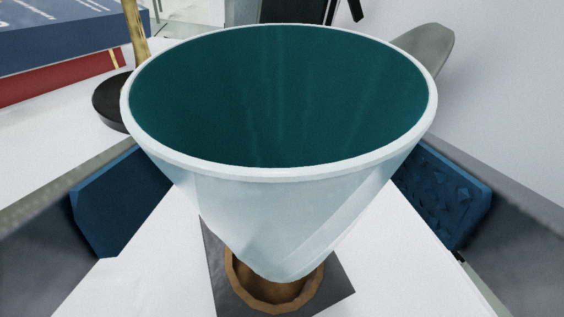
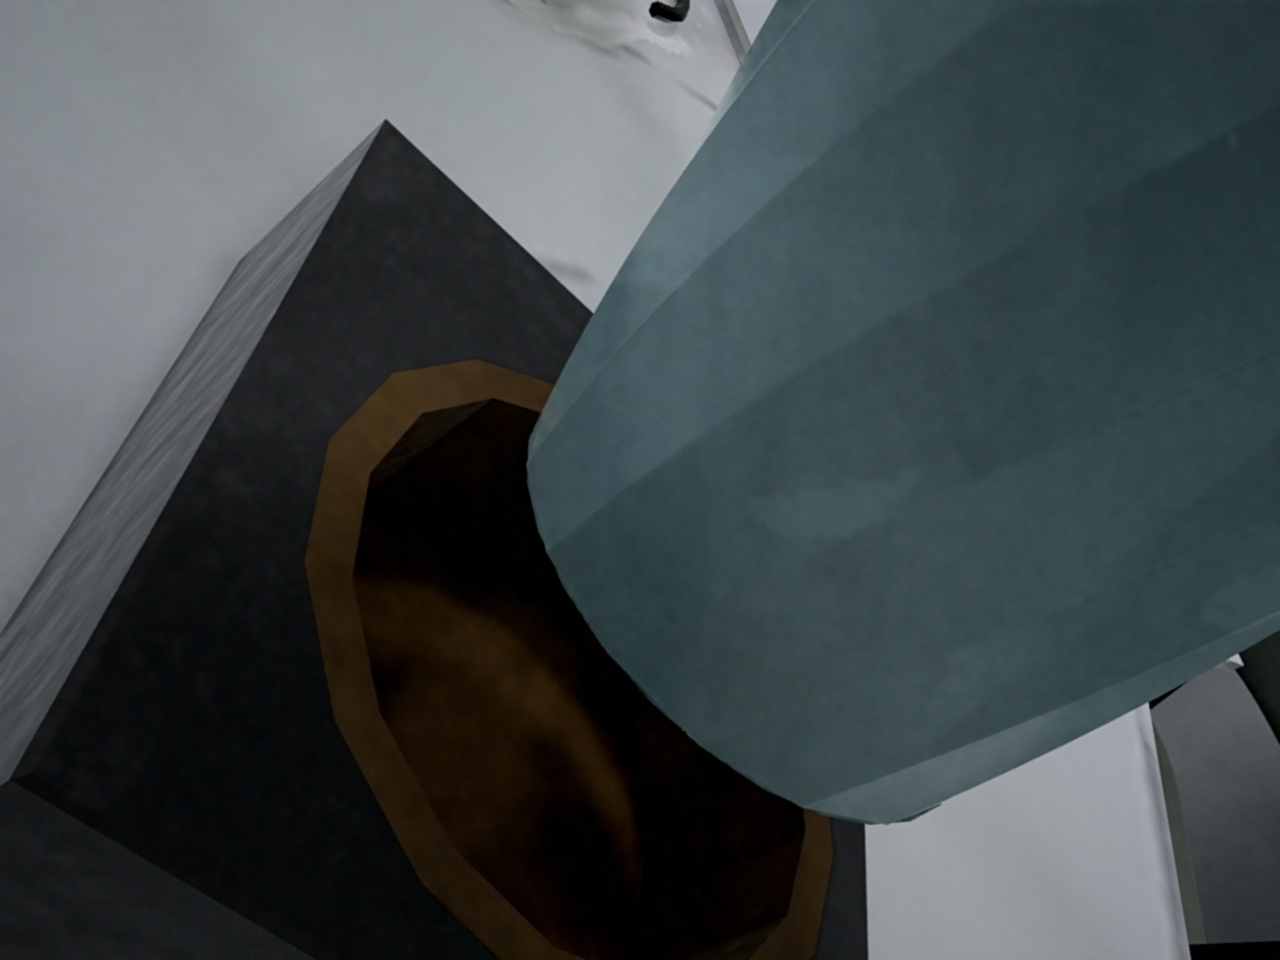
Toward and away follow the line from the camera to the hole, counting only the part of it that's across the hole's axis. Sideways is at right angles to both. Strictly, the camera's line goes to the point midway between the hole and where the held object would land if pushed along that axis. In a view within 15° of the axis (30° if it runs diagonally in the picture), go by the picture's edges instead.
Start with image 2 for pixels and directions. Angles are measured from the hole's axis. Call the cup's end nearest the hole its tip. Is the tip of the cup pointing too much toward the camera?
No
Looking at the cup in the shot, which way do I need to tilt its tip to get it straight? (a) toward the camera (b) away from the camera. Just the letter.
a
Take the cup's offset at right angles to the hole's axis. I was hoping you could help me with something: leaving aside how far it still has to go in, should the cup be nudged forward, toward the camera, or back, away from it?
forward
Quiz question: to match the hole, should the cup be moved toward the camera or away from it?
Toward it
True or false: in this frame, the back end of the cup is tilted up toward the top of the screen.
True
